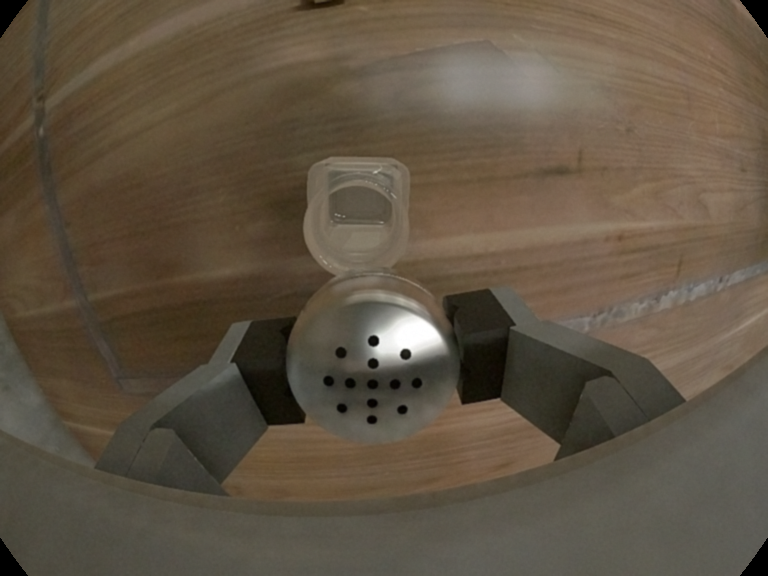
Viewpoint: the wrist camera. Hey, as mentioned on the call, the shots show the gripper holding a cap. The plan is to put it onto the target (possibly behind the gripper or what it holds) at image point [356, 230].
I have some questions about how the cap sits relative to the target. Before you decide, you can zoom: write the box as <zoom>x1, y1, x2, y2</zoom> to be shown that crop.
<zoom>150, 110, 530, 490</zoom>
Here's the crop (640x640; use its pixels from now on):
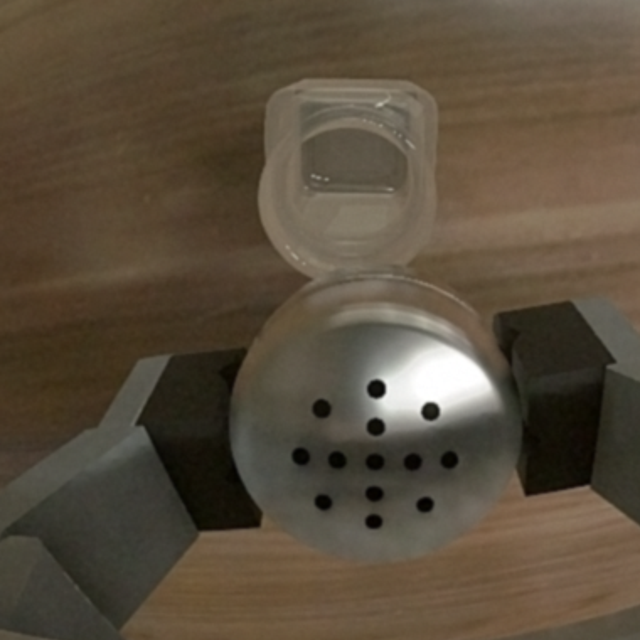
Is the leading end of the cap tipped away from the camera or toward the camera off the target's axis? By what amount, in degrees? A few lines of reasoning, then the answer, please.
Leading end at x=376, y=386
20 mm back along its center line: x=375, y=450
If it were straight, that would be at x=382, y=492
The difference has a component of 37.6 px toward the camera
At about 7.28 px/mm, that's 37.6 / 7.28 = 5.2 mm
Its back end leans asin(5.2 / 20) = 15° that way, so its leading end points away from the camera
So: Away, 15°
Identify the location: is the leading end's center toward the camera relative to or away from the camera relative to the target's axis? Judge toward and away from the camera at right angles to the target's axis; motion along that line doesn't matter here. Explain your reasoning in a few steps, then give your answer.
Leading end at x=376, y=386, target at x=347, y=202
Gap along the axis ≈ 27.3 mm
Pushed straight on, it lands at x=372, y=301
Its miss has a component of 99.3 px away from the camera
Scale that way ≈ 5.5 px/mm
Offset = 99.3 / 5.5 = 18.1 mm
So: Away
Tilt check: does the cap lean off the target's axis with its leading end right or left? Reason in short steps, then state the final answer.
Leading end at x=376, y=386
20 mm back along its center line: x=375, y=450
If it were straight, that would be at x=382, y=492
The difference has a component of 7.9 px left
At about 10.07 px/mm, that's 7.9 / 10.07 = 0.8 mm
Its back end leans asin(0.8 / 20) = 2° that way, so its leading end points right
So: Right
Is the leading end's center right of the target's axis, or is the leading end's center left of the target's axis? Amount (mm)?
Right, 4.4 mm
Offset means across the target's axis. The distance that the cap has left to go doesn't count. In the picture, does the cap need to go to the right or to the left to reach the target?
It needs to go to the left.
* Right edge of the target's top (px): x=438, y=203
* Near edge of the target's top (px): x=348, y=111
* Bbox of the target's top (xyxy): [258, 112, 436, 285]
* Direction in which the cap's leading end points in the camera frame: [-0.02, -0.16, 0.99]
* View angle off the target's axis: 14°
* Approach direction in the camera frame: [-0.06, -0.41, 0.91]
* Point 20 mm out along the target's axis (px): x=343, y=238
